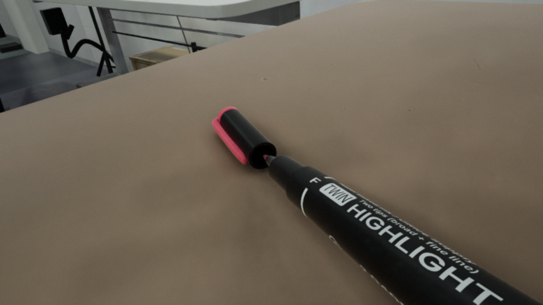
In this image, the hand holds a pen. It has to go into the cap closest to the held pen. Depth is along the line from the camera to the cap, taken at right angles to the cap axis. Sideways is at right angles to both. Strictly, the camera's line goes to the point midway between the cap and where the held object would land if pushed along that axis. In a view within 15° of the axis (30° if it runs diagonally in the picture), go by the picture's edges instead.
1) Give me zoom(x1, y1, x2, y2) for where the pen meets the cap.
zoom(200, 120, 320, 240)
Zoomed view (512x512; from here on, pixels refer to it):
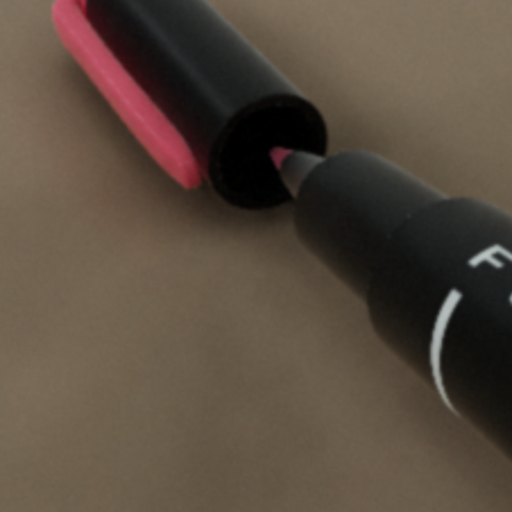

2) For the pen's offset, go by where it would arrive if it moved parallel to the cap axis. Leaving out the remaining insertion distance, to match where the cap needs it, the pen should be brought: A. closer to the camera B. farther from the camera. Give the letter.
B

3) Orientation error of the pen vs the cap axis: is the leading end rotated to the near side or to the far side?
far side

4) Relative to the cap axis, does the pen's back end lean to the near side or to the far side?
near side
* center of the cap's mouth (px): (269, 154)
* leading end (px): (274, 151)
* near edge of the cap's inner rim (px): (240, 121)
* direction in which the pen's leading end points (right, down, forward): [-0.35, -0.24, 0.91]
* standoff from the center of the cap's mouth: 2.6 mm
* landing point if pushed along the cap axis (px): (260, 137)
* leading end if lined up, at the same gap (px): (283, 169)
